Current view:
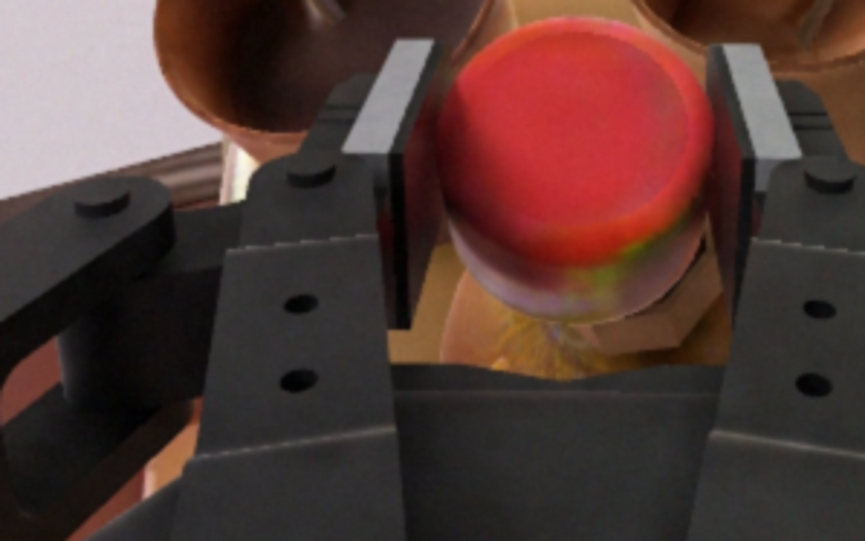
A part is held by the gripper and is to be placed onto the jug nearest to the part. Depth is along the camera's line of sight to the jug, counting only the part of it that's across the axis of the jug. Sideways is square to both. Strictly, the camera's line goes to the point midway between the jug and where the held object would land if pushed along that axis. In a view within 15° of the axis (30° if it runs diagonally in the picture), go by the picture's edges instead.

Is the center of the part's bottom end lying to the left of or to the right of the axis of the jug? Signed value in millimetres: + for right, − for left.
-4.7
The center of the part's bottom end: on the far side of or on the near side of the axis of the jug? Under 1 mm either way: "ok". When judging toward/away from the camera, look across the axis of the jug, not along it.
Near side
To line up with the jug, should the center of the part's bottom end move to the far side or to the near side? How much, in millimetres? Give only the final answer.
2.5 mm to the far side
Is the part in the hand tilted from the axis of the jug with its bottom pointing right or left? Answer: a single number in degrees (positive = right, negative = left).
-10.2
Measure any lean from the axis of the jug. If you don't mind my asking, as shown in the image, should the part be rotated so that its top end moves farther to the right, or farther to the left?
Its top end should move 10.2° farther to the left.
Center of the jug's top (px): [621, 228]
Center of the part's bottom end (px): [577, 204]
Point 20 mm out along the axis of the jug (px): [601, 171]
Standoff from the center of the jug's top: 18.3 mm
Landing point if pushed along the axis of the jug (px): [598, 253]
